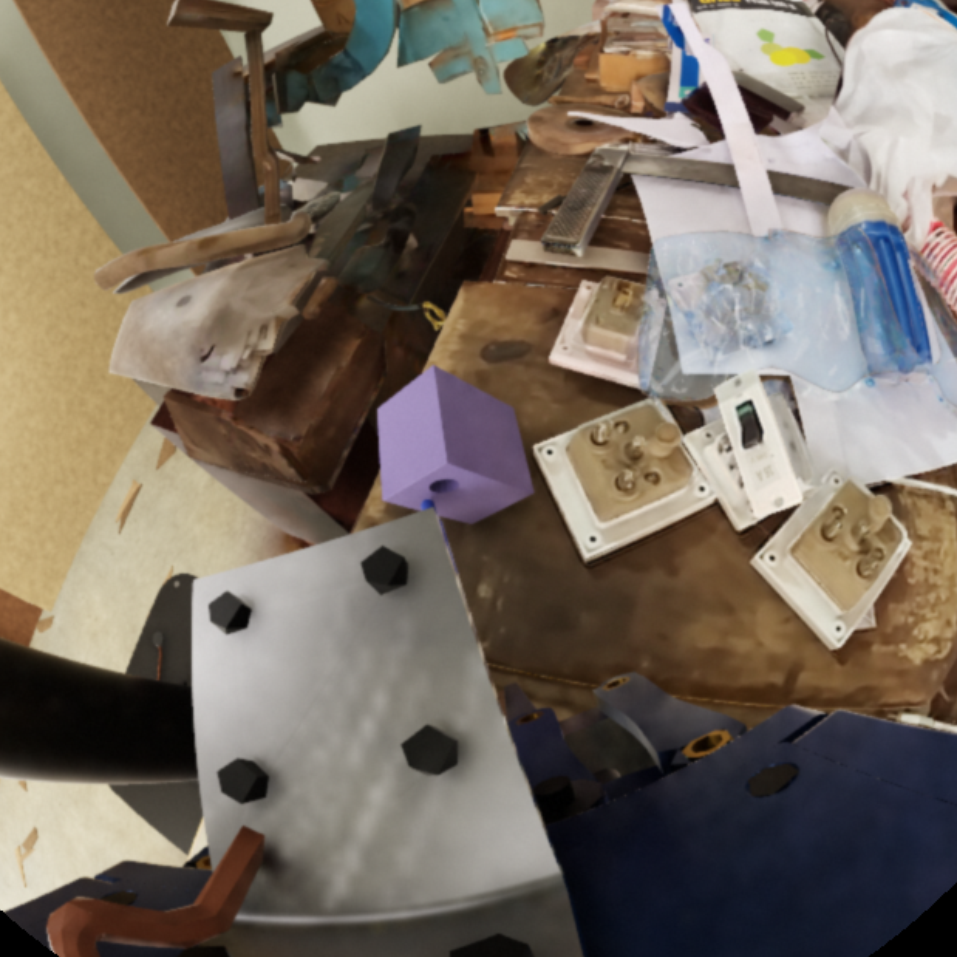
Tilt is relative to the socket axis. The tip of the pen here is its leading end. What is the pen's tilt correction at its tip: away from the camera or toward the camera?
The tip needs 12° toward the camera.
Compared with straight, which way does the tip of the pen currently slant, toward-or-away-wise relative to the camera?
Away from the camera
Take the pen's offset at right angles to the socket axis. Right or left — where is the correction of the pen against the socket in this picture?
Right
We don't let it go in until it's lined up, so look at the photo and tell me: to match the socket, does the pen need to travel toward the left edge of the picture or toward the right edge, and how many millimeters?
Toward the right edge, 8.1 mm
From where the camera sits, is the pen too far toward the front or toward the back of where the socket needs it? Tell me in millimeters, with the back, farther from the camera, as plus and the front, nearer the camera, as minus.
+10.0 mm
